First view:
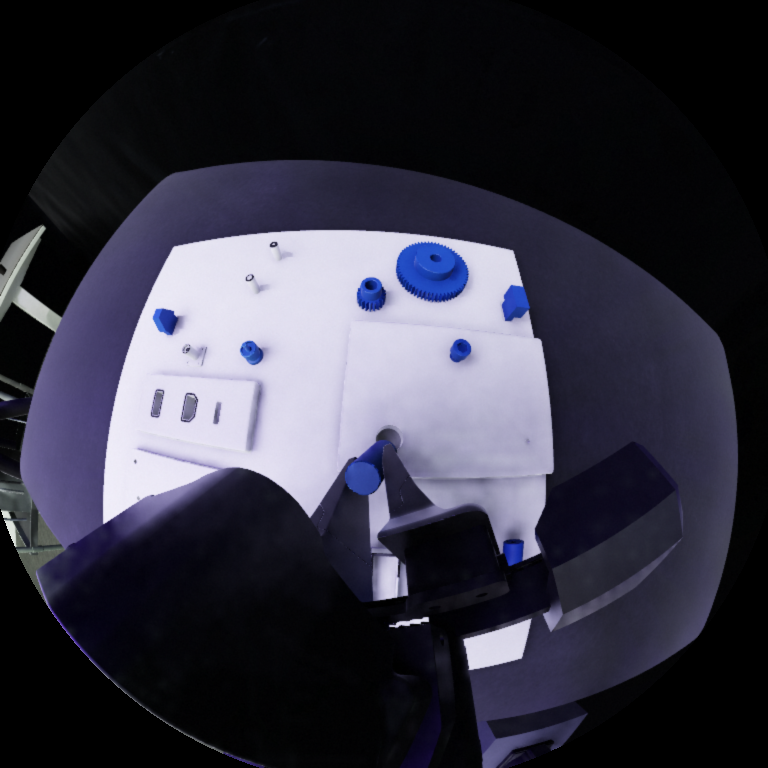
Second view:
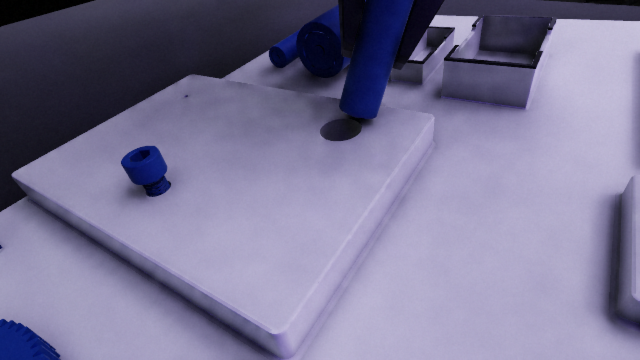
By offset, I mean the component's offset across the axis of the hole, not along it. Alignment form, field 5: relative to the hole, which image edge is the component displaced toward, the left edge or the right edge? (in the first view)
Left edge
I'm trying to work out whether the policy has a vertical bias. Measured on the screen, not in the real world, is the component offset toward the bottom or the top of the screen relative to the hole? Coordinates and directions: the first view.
Bottom
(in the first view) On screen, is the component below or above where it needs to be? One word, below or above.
below
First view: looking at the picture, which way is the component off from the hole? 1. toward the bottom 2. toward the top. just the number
1
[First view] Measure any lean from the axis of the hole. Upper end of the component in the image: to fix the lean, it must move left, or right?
right
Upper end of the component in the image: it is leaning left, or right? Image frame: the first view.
left
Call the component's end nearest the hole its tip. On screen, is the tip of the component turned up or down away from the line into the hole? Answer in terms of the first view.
up
